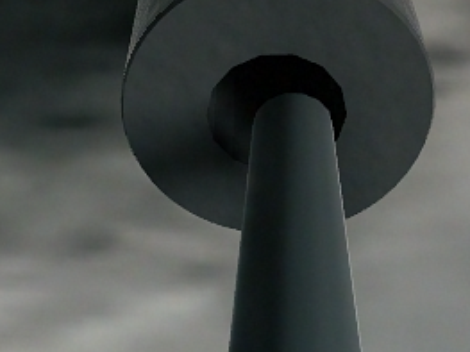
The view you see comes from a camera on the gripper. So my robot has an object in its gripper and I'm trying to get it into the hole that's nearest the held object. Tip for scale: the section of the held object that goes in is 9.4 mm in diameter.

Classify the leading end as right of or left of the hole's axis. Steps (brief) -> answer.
Leading end at (292, 125), hole at (276, 114)
Gap along the axis ≈ 1.4 mm
Pushed straight in, it lands at (291, 117)
Its miss has a component of 15.6 px right
Scale that way ≈ 10.36 px/mm
Offset = 15.6 / 10.36 = 1.5 mm
So: right

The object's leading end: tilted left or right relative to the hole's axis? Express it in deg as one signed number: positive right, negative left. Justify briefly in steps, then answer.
Leading end at (292, 125)
20 mm back along its center line: (294, 272)
If it were straight, that would be at (301, 260)
The difference has a component of 8.0 px left
At about 12.53 px/mm, that's 8.0 / 12.53 = 0.6 mm
Its rear end leans asin(0.6 / 20) = 2° that way, so its leading end points right
So: +2

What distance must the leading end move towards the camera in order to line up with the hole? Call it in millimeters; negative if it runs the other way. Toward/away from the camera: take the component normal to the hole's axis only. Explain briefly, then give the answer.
Leading end at (292, 125), hole at (276, 114)
Gap along the axis ≈ 1.4 mm
Pushed straight in, it lands at (291, 117)
Its miss has a component of 4.0 px farther from the camera
Scale that way ≈ 8.7 px/mm
Offset = 4.0 / 8.7 = 0.5 mm
So: +0.5

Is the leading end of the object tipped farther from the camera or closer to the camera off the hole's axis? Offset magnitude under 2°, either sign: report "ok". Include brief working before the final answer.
Leading end at (292, 125)
20 mm back along its center line: (294, 272)
If it were straight, that would be at (301, 260)
The difference has a component of 11.6 px farther from the camera
At about 9.42 px/mm, that's 11.6 / 9.42 = 1.2 mm
Its rear end leans asin(1.2 / 20) = 3° that way, so its leading end points closer to the camera
So: closer
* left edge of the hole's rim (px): (206, 118)
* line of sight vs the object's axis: 36°
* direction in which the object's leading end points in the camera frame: [0.09, -0.64, 0.76]
